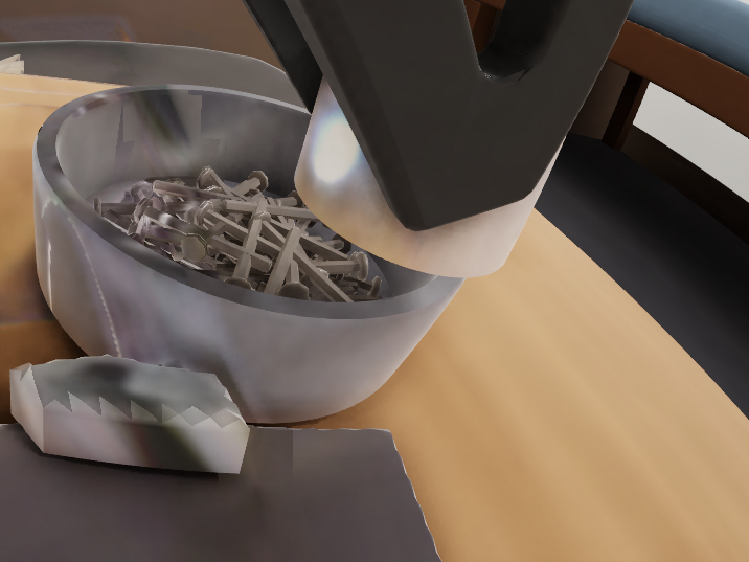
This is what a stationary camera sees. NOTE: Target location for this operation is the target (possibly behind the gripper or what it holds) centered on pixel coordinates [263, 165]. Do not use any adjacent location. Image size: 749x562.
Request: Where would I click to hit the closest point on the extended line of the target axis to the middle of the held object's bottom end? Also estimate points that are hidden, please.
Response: [279, 109]
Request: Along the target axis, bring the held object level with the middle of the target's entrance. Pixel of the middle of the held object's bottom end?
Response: [374, 273]
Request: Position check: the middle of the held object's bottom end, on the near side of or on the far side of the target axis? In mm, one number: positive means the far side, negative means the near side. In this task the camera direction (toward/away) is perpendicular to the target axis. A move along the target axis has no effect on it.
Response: -21.0
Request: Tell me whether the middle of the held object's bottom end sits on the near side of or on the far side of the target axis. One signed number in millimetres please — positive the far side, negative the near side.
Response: -21.0
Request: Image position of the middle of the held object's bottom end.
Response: [403, 208]
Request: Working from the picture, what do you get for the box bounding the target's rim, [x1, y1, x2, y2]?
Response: [58, 89, 452, 300]
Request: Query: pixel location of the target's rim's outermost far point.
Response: [298, 111]
